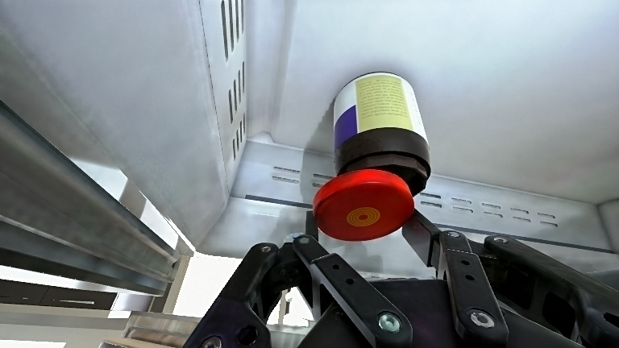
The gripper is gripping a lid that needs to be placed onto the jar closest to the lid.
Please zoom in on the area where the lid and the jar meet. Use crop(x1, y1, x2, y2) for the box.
crop(220, 70, 470, 320)
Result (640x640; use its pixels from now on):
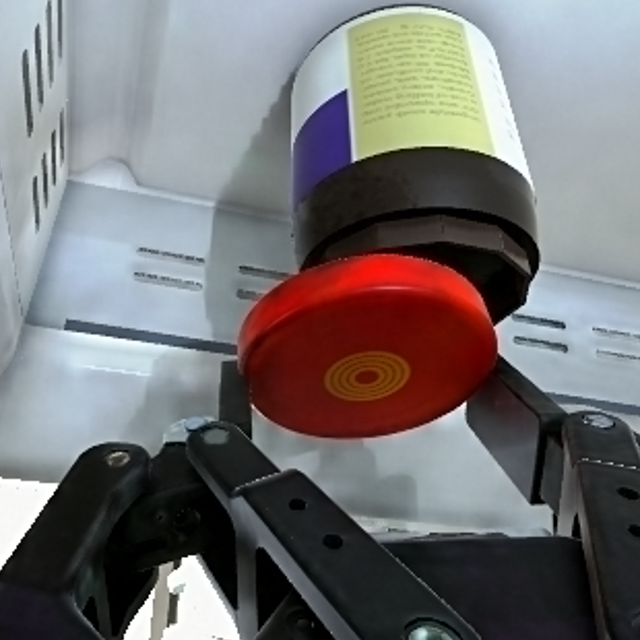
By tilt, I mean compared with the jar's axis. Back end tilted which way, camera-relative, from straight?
Toward the camera.
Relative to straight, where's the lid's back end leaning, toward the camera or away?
It's leaning toward the camera.
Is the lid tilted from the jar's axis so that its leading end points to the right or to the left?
left
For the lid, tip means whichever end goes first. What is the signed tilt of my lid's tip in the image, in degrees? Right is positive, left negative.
-8°
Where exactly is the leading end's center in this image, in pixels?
(359, 342)
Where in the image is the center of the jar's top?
(416, 301)
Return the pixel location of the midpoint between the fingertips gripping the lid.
(351, 381)
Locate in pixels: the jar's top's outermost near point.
(416, 242)
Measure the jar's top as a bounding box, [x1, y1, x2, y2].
[311, 242, 530, 345]
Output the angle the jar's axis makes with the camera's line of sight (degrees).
61 degrees
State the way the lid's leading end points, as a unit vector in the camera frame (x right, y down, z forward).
[-0.02, -0.70, 0.72]
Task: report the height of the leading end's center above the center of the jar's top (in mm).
13 mm
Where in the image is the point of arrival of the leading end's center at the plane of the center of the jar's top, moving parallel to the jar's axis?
(356, 298)
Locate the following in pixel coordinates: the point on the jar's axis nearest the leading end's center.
(421, 346)
